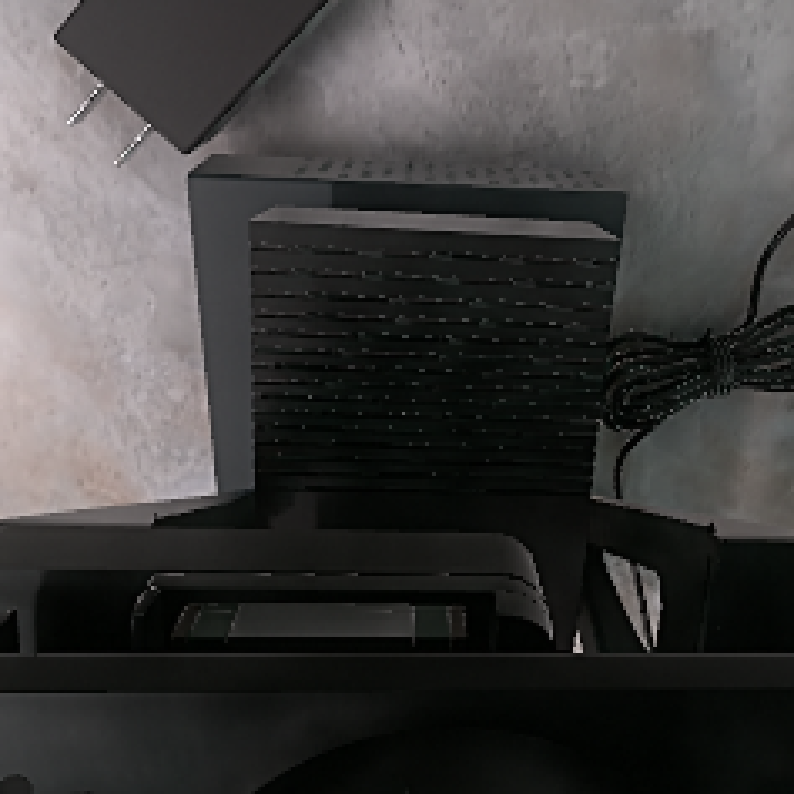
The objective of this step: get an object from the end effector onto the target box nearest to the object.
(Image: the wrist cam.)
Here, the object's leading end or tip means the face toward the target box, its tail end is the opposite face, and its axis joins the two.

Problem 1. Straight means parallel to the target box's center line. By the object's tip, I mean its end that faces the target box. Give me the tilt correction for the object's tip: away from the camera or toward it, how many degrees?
Toward the camera, 9°

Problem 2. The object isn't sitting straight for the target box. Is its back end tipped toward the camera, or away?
Toward

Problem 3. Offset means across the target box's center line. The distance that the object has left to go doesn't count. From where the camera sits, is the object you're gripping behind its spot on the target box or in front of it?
In front

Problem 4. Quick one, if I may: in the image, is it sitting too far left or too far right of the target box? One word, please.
right
